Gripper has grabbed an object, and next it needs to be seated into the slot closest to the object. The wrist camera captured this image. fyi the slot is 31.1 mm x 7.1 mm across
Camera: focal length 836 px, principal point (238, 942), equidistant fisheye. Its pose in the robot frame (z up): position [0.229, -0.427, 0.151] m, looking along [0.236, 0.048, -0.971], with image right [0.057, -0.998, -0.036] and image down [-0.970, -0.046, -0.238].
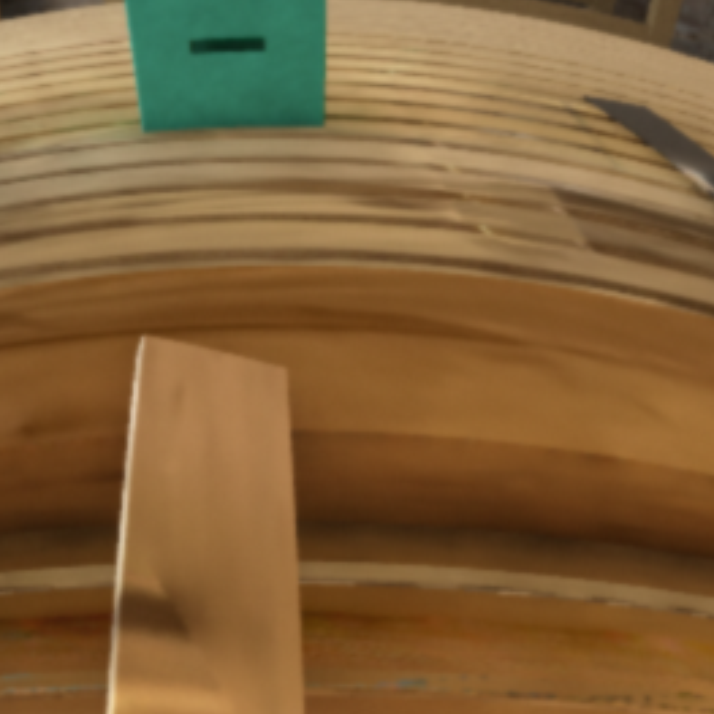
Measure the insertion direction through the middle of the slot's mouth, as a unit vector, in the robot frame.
[1.00, 0.05, 0.00]

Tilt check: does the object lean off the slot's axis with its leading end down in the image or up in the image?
up

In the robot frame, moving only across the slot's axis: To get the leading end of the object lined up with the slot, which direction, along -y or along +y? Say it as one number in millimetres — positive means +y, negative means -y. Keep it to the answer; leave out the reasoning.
0.9

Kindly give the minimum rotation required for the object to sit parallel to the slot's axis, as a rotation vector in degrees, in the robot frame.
[0, 3, -1]

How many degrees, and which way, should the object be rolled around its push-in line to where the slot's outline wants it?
20.3° counterclockwise.

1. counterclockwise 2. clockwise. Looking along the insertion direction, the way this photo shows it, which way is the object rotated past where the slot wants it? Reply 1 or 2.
2

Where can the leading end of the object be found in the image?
(212, 358)

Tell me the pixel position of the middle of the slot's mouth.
(227, 45)

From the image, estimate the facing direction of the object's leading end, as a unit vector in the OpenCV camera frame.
[-0.01, -0.98, 0.19]

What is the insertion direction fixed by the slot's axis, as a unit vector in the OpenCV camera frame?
[0.01, -0.97, 0.24]

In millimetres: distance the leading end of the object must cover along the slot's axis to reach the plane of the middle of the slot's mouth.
Hard to tell from nearly end-on: probably 229 to 272 mm. A look from the side would help.

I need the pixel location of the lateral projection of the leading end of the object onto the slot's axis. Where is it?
(207, 357)
